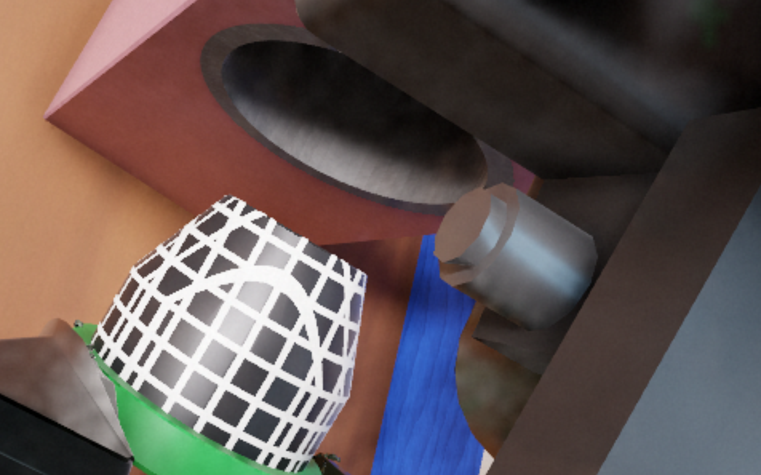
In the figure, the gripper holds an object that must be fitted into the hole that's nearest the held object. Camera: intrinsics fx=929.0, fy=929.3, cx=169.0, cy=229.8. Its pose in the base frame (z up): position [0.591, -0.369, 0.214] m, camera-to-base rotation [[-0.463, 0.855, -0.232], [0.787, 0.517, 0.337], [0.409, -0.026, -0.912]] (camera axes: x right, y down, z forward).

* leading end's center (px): (297, 233)
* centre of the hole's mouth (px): (348, 128)
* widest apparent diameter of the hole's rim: 289 px
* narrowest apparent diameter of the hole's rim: 119 px
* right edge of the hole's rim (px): (480, 191)
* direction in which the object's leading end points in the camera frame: [0.51, -0.86, -0.06]
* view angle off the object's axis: 90 deg
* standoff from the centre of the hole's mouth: 18.2 mm
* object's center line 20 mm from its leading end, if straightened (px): (239, 348)
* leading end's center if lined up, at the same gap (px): (297, 228)
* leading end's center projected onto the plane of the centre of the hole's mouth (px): (346, 135)

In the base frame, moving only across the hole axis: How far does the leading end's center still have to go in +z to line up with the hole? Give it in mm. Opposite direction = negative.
2.1

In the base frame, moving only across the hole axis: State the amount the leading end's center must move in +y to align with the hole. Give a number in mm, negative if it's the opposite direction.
-1.4

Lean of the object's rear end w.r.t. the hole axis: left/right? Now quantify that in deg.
4 deg left

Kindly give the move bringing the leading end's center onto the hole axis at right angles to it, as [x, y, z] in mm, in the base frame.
[0.0, -1.4, 2.1]

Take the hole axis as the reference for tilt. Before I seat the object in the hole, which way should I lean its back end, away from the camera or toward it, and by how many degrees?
Toward the camera, by 17 degrees.

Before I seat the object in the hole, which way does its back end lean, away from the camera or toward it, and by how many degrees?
Away from the camera, by 17 degrees.

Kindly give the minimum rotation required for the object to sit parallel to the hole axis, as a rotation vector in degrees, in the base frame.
[0, -17, -4]

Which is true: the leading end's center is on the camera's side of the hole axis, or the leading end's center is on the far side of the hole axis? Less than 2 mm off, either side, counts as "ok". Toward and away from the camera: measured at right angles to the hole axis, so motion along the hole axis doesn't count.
far side
